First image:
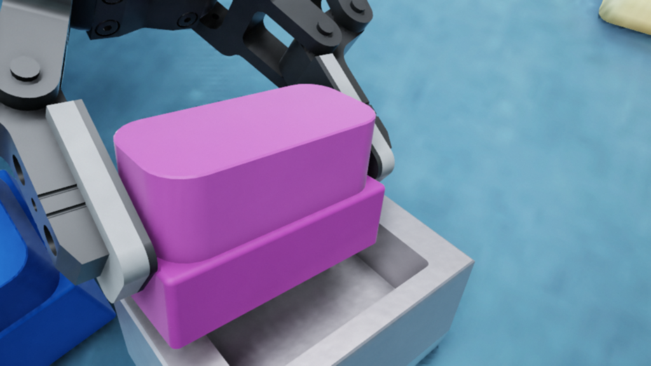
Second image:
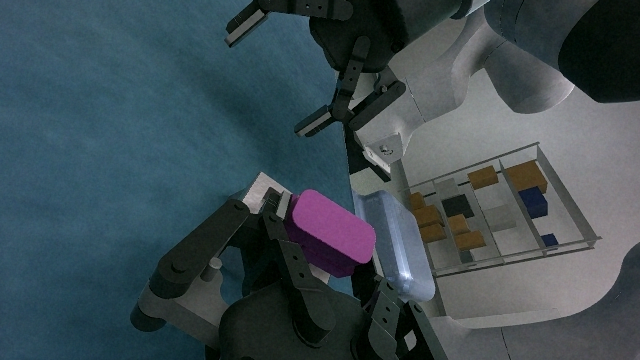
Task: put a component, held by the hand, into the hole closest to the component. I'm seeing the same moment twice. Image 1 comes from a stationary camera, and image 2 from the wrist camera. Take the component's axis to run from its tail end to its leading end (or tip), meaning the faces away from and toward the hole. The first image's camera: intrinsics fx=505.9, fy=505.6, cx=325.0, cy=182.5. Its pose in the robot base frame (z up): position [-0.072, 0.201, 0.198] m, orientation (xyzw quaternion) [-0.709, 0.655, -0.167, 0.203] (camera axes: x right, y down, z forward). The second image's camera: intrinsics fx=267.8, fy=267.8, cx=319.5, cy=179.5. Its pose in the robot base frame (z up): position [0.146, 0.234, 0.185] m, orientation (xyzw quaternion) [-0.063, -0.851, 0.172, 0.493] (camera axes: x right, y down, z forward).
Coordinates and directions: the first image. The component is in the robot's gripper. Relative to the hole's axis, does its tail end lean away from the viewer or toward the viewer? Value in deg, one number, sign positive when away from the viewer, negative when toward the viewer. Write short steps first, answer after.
Leading end at (254, 256)
30 mm back along its center line: (256, 155)
If it were straight, that would be at (252, 164)
The difference has a component of 10.0 px away from the viewer
At about 2.59 px/mm, that's 10.0 / 2.59 = 3.9 mm
Its tail end leans asin(3.9 / 30) = 7° that way, so its leading end points toward the viewer
Final answer: 7
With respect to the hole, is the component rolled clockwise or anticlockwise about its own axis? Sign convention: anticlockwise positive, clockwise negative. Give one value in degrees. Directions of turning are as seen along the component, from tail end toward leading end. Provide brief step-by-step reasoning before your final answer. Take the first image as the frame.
Across its leading end, its midline runs from (140, 309) to (340, 216)
Matched to the hole, that would run from (139, 307) to (341, 217)
So it's rolled about 1° anticlockwise
Final answer: 1
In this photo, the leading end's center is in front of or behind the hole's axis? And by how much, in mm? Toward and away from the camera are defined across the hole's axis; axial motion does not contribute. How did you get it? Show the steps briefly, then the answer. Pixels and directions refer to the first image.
The first image: leading end at (254, 256), hole at (312, 280)
The second image: leading end at (310, 239), hole at (294, 224)
Let g be the gap along the axis, d the offset away from the first image's camera, and s the offset to the right in the first image
s ≈ -15.8 mm
In the first image it looks 5.0 mm out along the axis: 0.65 g + 0.76 d + 0.06 s = 5.0
In the second image it looks 4.4 mm out along the axis: 0.56 g - 0.82 d + 0.13 s = 4.4
Solving: g = 10.2 mm, d = -0.9 mm
Final answer: In front, 0.9 mm
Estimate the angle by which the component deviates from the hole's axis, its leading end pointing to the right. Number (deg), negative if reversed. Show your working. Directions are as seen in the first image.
Leading end at (254, 256)
30 mm back along its center line: (256, 155)
If it were straight, that would be at (252, 164)
The difference has a component of 2.6 px to the right
At about 4.4 px/mm, that's 2.6 / 4.4 = 0.6 mm
Its tail end leans asin(0.6 / 30) = 1° that way, so its leading end points to the left
Final answer: -1
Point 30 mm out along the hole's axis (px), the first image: (319, 198)
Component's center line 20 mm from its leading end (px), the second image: (323, 233)
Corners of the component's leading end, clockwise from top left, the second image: (283, 201), (350, 241), (338, 279), (264, 237)
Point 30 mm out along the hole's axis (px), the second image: (315, 211)
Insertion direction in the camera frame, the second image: [-0.55, 0.42, 0.72]
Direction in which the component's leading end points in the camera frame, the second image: [-0.45, 0.41, 0.80]
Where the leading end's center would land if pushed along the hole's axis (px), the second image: (303, 243)
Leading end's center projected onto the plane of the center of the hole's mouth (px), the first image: (255, 281)
